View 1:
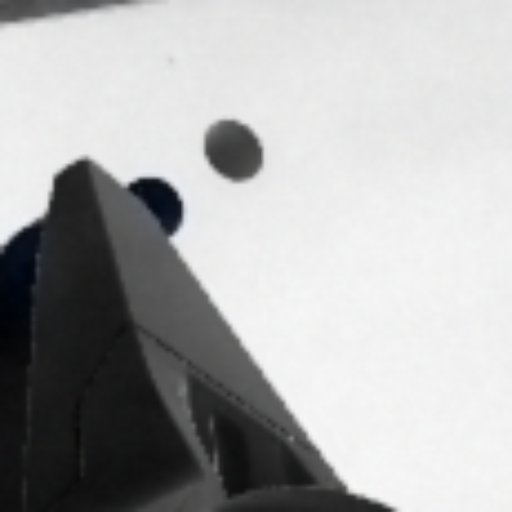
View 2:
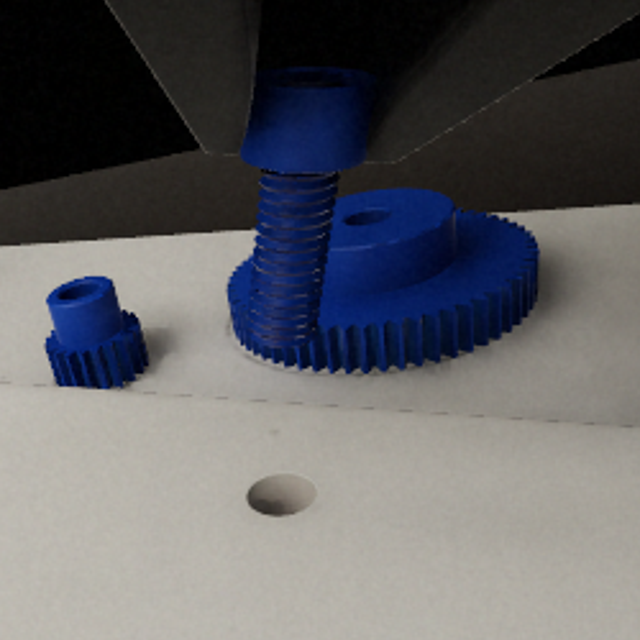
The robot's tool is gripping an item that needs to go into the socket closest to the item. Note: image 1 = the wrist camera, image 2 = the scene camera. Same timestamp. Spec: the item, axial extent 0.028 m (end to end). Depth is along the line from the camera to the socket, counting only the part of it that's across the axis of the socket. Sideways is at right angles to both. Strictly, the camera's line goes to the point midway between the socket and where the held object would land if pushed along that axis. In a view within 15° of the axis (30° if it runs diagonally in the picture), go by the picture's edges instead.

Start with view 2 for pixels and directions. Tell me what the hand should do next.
Swing the item's back end 14° left, pivoting on its leading end. Shift the item 3 mm left. Then guide it straight in.
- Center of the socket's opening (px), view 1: (232, 150)
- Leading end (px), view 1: (153, 208)
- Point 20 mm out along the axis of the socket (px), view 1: (155, 208)
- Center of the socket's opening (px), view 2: (281, 493)
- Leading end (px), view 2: (280, 332)
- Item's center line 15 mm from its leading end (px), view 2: (295, 208)
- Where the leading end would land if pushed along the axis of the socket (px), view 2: (304, 489)
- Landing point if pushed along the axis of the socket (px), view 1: (246, 138)
